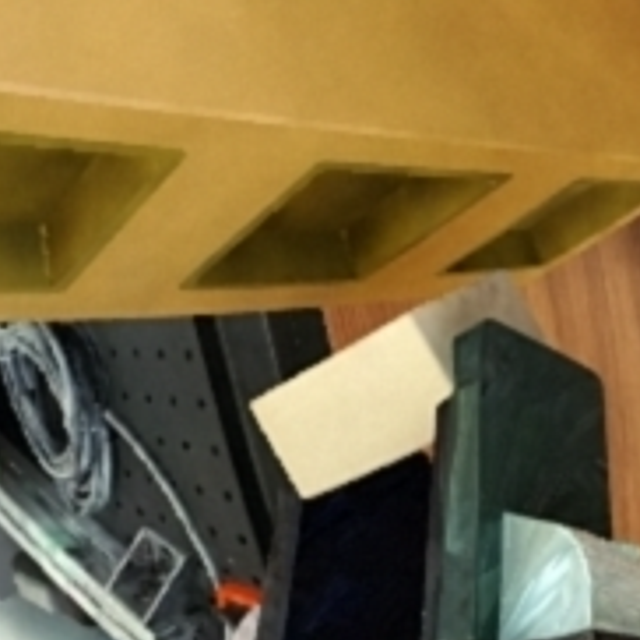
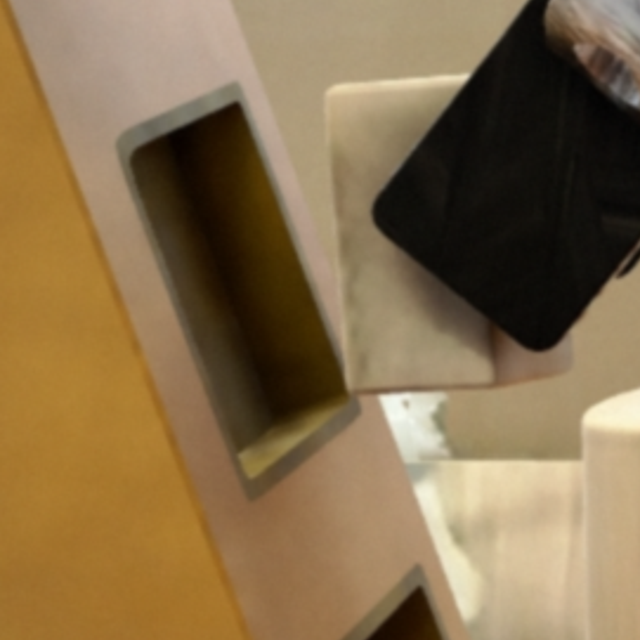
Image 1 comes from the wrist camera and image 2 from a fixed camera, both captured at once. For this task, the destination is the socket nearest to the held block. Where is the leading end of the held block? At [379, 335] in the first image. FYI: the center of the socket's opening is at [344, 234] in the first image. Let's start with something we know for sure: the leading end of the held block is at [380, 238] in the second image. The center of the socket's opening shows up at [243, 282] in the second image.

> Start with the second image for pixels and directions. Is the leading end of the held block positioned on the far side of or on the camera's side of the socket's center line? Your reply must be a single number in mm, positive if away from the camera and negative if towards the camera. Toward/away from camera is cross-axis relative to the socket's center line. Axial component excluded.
-0.2
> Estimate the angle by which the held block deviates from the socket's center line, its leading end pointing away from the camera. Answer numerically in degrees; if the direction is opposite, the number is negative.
-1
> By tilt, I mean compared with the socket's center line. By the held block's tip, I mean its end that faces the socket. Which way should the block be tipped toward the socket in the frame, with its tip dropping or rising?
dropping
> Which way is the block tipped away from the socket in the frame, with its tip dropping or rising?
rising
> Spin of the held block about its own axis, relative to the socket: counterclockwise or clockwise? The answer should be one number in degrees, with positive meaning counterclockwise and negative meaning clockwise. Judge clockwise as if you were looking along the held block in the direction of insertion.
-10
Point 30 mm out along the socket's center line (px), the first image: [416, 439]
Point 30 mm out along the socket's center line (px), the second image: [520, 187]
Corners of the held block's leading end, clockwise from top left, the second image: [319, 83], [413, 92], [437, 381], [344, 398]
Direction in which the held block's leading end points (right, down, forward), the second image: [-0.96, 0.08, 0.26]
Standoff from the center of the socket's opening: 15.0 mm
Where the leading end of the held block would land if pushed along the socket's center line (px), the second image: [243, 285]
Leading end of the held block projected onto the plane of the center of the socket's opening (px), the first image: [344, 235]
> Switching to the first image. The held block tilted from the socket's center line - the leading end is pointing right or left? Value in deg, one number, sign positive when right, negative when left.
-9
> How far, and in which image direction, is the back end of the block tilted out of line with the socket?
9° to the right
